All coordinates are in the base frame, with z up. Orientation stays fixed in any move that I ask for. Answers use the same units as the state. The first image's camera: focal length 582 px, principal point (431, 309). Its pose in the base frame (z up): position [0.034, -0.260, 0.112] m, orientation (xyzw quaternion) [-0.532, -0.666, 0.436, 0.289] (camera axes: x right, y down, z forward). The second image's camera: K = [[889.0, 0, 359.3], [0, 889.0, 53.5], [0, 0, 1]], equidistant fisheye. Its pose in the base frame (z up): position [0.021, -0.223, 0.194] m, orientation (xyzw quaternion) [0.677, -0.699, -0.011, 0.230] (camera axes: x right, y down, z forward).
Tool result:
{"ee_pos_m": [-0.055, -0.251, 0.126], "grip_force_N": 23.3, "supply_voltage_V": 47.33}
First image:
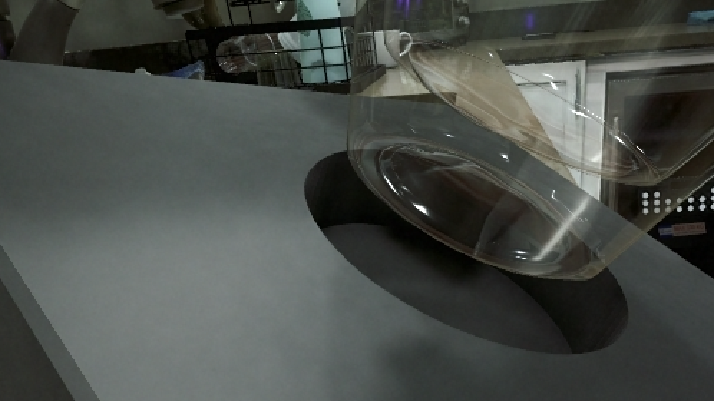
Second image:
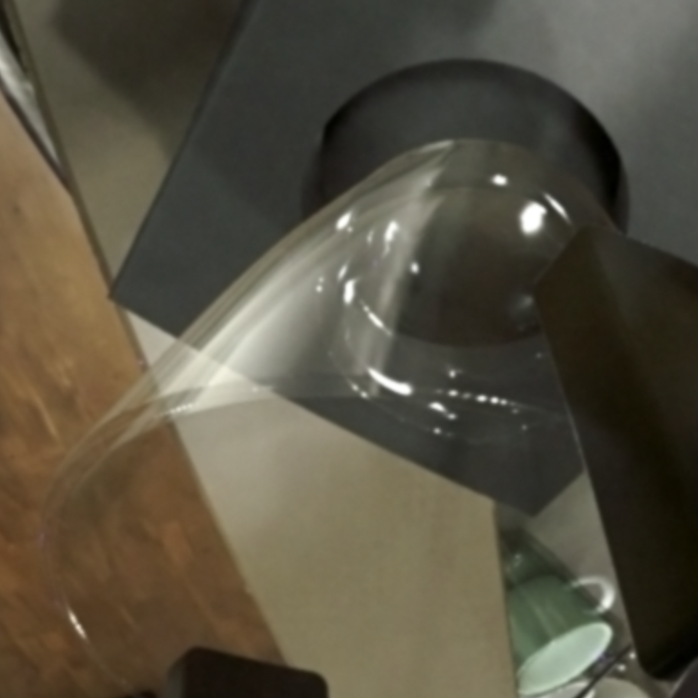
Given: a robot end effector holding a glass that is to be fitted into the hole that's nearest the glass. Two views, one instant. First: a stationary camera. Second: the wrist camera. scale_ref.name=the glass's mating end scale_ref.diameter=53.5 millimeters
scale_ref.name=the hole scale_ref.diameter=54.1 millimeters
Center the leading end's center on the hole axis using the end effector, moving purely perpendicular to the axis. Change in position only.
[0.007, 0.002, -0.001]
